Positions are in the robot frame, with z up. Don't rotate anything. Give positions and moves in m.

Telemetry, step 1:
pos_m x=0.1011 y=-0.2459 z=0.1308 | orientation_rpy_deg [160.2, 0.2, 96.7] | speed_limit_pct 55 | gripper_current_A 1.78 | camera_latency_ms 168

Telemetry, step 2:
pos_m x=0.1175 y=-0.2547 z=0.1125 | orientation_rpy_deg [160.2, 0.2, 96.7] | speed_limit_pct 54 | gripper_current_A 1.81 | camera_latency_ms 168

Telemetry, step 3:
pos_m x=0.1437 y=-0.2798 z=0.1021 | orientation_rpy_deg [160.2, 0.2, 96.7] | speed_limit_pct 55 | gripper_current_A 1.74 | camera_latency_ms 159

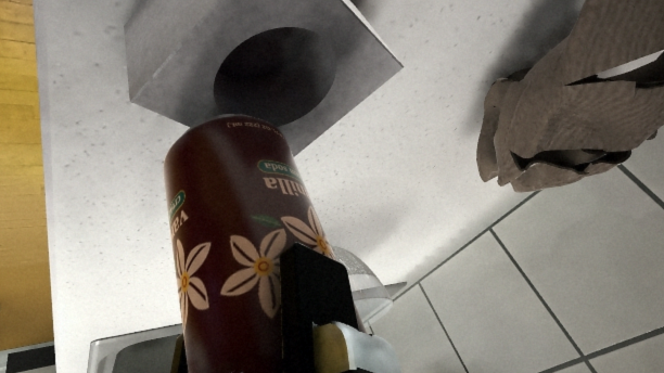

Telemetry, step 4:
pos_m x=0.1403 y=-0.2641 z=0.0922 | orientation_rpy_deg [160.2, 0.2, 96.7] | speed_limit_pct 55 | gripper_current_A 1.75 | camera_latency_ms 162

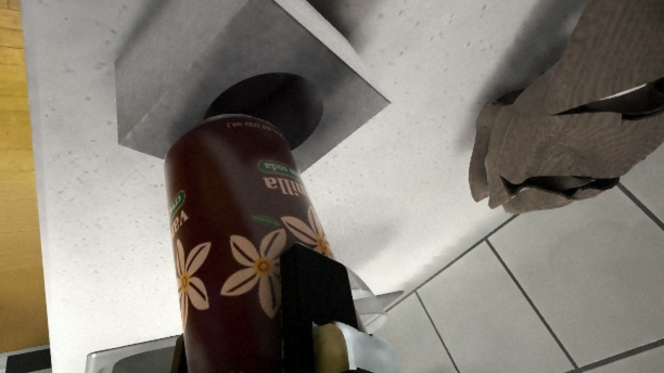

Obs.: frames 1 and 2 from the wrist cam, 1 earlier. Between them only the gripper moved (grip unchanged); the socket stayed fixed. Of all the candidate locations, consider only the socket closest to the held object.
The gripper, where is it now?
x=0.1403 y=-0.2641 z=0.0922

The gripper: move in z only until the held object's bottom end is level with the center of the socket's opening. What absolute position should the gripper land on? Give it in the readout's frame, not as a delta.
x=0.1403 y=-0.2641 z=0.0908
